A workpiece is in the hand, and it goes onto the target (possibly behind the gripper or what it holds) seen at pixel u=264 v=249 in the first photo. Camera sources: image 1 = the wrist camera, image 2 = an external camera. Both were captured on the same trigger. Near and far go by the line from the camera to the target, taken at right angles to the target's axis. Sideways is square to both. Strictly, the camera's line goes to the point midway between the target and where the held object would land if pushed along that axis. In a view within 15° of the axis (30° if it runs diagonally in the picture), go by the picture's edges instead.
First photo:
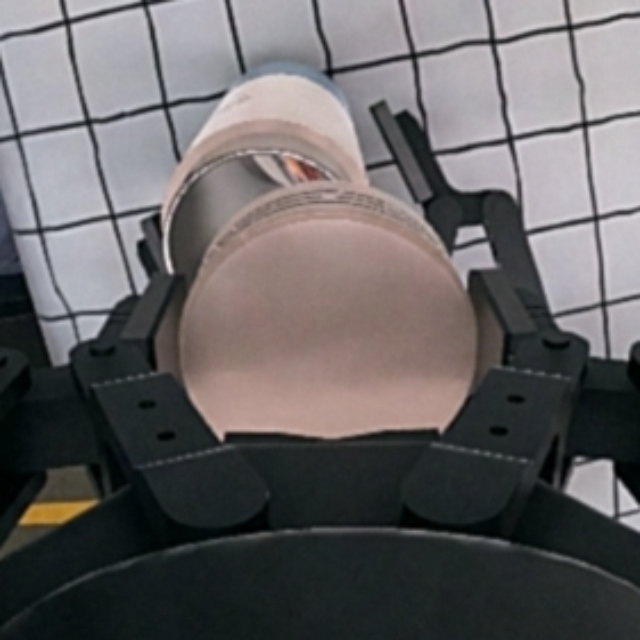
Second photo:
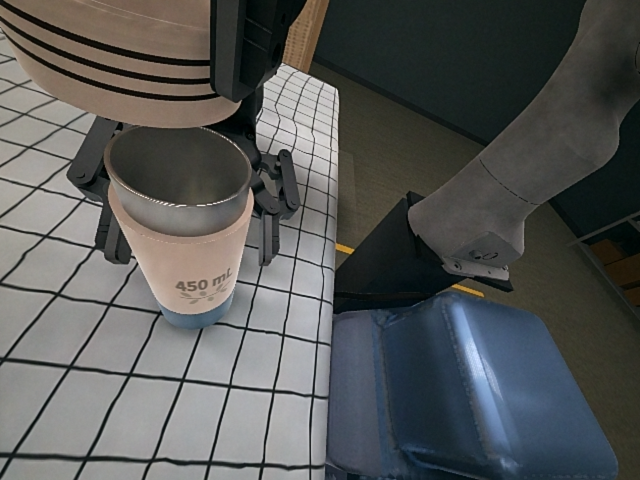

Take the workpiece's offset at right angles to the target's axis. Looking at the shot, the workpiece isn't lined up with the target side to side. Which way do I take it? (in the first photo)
Left
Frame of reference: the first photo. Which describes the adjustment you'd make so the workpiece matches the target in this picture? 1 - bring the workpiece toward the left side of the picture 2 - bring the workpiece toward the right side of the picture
1
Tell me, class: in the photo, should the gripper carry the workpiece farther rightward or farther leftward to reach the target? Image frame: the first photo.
It should carry it farther leftward.
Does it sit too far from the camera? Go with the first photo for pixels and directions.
Yes.
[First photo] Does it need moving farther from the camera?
No.
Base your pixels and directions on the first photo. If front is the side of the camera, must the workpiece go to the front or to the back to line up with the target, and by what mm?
To the front, 5.3 mm.
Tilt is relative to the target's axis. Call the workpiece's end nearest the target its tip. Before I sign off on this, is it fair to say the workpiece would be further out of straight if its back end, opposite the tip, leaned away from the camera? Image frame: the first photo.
No
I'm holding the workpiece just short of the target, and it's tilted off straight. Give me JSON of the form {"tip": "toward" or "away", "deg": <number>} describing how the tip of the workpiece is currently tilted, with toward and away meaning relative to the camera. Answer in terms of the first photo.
{"tip": "away", "deg": 3}
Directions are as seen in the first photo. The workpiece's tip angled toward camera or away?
away
